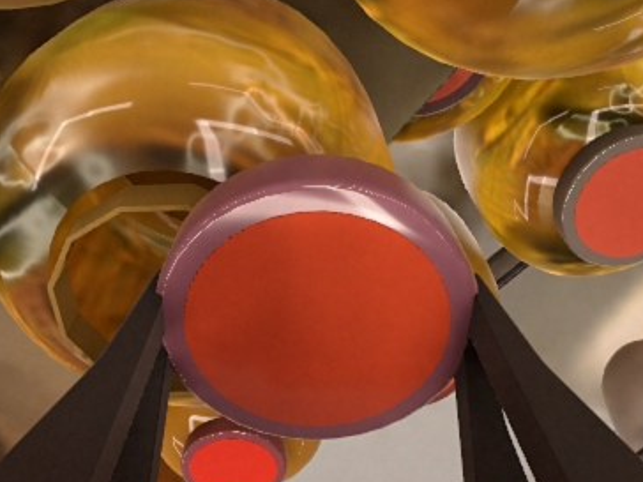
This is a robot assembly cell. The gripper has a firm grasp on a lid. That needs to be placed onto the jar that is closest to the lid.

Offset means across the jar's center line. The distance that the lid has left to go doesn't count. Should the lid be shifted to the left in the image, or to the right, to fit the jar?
It should be shifted to the left.
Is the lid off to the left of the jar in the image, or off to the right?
It's off to the right.
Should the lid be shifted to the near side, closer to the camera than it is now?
No
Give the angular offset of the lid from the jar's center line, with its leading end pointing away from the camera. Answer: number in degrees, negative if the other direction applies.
+1
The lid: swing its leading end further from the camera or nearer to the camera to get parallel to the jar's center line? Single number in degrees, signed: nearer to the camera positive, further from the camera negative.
+1
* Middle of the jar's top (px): (170, 310)
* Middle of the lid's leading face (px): (315, 293)
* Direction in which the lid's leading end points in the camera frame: [-0.02, -0.53, 0.85]
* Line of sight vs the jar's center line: 37°
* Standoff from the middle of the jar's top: 8 mm
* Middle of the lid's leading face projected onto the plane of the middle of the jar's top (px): (315, 276)
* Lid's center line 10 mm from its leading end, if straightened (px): (317, 318)
